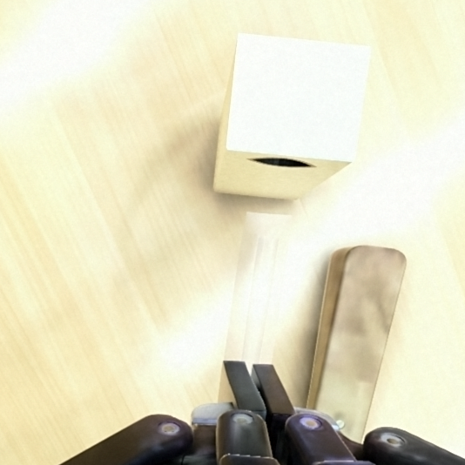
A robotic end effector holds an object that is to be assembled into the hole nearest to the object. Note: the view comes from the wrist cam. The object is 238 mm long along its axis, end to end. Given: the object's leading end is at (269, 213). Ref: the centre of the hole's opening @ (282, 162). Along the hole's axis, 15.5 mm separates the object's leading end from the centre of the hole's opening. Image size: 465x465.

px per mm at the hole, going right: 3.4

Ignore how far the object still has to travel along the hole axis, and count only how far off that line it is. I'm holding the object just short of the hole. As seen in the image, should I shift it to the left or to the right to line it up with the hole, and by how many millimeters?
To the right, 2 mm

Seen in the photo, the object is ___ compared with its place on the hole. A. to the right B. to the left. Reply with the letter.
B
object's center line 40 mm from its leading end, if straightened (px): (253, 347)
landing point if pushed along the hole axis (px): (276, 157)
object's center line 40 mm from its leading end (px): (251, 340)

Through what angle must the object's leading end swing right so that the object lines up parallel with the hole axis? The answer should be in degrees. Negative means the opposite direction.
-1

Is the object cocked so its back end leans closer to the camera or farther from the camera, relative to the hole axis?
farther

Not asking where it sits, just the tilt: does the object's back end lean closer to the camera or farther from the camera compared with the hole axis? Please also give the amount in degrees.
farther, 14 deg

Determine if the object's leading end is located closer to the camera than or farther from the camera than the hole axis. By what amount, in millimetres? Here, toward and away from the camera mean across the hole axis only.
closer, 6 mm

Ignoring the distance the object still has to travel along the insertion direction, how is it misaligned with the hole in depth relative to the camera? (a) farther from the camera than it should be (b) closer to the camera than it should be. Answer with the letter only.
b
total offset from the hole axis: 6 mm
